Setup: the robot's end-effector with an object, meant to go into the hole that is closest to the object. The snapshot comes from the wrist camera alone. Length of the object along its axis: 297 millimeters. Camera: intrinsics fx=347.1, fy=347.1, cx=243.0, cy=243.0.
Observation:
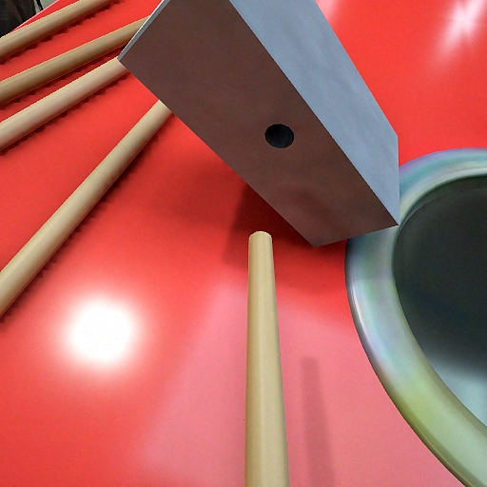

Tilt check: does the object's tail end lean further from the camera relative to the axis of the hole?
No
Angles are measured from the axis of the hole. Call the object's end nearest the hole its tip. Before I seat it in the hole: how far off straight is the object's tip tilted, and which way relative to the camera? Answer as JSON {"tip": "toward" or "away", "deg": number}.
{"tip": "away", "deg": 3}
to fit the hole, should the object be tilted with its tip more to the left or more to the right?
right
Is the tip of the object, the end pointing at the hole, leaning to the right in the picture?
No
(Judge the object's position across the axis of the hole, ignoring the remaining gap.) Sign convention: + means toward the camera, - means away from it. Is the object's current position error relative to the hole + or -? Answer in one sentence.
The error is -.
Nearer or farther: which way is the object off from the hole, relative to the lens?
Farther
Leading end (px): x=260, y=236
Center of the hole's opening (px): x=279, y=136
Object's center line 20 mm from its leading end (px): x=263, y=342
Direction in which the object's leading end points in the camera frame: [0.01, -0.82, 0.57]
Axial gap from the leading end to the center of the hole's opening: 24.8 mm
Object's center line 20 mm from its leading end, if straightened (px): x=235, y=340
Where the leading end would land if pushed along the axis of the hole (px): x=281, y=147
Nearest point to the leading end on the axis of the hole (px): x=256, y=226
